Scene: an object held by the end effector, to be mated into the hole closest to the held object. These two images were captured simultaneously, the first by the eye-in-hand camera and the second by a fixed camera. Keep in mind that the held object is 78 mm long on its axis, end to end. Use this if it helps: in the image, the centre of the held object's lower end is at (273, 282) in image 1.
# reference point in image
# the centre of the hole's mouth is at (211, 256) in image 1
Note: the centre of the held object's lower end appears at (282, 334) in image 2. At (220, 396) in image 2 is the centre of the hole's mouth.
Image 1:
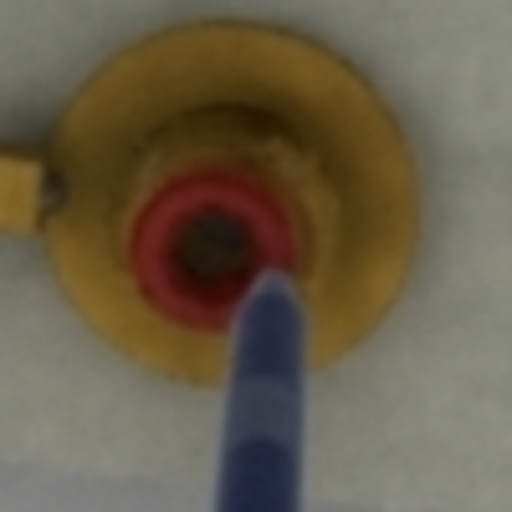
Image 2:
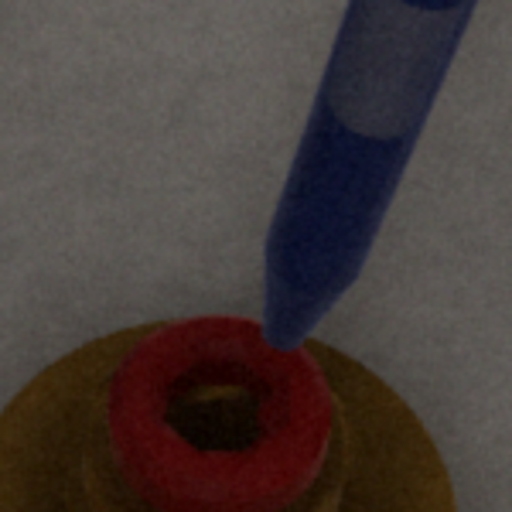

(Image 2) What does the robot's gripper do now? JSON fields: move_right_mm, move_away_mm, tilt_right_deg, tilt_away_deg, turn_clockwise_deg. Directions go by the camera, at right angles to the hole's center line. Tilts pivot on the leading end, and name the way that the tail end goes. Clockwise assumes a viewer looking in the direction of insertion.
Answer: {"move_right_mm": -4.5, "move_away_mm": -5.6, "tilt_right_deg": -9, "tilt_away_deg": 0, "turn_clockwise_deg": 0}

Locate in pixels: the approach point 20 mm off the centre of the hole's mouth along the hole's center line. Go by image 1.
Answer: (189, 309)

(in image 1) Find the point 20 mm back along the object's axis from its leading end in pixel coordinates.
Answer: (267, 367)

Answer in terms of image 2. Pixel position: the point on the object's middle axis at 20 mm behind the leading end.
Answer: (344, 175)

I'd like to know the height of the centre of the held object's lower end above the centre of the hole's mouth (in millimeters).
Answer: 1

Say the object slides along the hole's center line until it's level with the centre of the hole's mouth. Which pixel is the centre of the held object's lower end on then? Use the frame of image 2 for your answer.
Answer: (281, 344)

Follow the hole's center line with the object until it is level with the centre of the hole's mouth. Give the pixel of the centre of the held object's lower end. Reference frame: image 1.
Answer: (274, 278)

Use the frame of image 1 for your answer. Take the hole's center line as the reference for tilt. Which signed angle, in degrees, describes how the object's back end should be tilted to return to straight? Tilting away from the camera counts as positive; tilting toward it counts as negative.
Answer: -7.4°

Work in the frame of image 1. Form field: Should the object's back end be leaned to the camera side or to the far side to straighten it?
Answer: The back end should be leaned 7.4° to the camera side.
